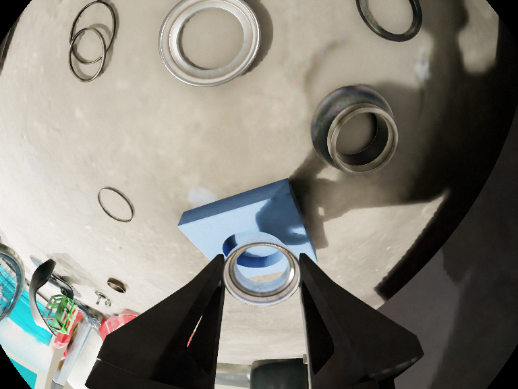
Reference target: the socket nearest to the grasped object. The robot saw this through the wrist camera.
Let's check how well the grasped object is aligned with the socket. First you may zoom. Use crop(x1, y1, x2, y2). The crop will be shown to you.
crop(170, 150, 360, 340)
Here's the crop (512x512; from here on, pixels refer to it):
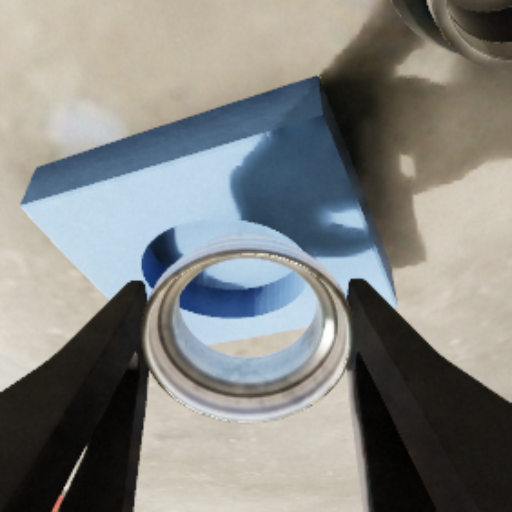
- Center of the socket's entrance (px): (225, 274)
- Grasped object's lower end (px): (247, 301)
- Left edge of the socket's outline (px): (141, 268)
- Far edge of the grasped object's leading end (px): (243, 362)
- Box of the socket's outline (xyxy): [141, 219, 309, 318]
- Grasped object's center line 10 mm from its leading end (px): (247, 325)
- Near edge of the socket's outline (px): (226, 219)
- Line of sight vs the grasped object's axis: 30.2 deg
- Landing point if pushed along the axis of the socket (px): (250, 235)
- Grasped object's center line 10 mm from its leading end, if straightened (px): (246, 340)
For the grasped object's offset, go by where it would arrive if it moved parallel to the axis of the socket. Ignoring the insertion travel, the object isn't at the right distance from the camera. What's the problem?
It's too close to the camera.
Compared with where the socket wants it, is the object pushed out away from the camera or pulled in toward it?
Pulled in
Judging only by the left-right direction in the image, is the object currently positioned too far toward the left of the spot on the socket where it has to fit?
No
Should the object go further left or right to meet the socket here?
left
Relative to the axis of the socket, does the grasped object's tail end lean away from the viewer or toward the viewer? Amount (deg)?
26.7 deg toward
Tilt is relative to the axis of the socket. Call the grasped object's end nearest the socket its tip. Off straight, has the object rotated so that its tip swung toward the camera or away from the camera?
Away from the camera
